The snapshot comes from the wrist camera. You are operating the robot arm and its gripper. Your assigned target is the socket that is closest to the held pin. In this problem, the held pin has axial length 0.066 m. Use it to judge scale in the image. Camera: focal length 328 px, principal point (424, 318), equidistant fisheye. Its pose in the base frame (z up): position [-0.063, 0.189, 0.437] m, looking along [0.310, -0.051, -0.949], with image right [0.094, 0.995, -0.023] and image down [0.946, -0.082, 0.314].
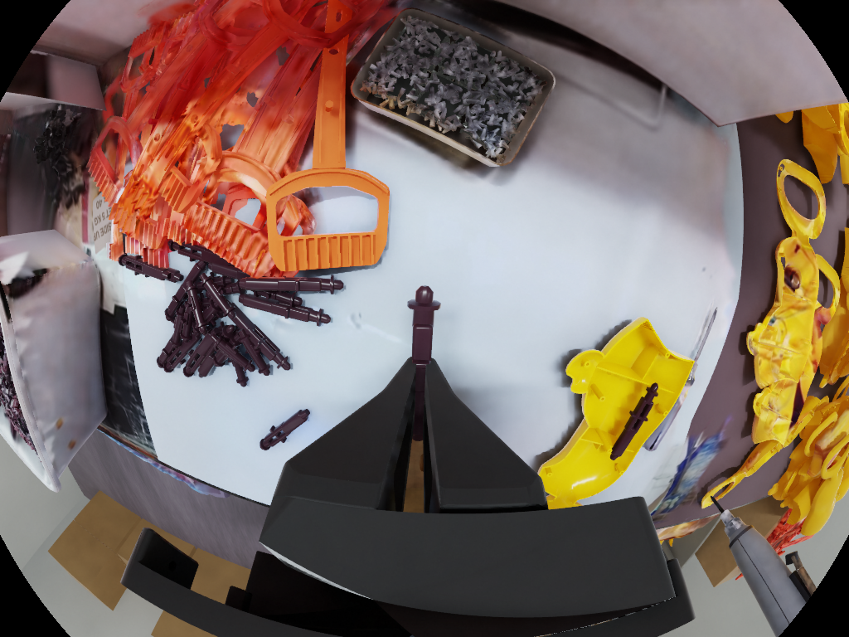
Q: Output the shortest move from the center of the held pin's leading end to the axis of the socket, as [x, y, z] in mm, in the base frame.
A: [0.2, 4.7, -0.1]
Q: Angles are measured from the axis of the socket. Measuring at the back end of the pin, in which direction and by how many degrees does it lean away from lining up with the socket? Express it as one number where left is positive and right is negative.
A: -5.6°
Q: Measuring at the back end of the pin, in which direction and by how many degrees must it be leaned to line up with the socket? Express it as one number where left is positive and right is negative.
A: +5.6°
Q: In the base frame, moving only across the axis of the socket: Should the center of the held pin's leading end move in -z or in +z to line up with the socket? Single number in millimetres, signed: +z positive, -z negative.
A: -0.1
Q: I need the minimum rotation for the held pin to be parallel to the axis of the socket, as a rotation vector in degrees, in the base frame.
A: [0, -1, 6]
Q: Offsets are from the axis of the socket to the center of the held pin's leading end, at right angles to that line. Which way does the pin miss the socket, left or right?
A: left
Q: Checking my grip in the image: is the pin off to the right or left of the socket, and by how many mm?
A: Left, 4.7 mm
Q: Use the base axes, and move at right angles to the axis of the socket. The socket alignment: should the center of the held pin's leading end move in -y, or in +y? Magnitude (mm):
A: 4.7 mm +y
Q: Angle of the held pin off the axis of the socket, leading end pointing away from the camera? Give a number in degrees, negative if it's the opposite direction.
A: 1.2
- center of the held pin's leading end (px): (418, 437)
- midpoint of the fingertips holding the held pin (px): (421, 369)
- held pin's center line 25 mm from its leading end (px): (420, 388)
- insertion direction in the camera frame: [0.06, 0.95, 0.31]
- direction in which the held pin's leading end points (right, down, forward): [-0.04, 0.94, 0.33]
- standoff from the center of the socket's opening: 14.9 mm
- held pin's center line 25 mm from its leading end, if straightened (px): (414, 388)
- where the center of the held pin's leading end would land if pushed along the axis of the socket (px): (420, 462)
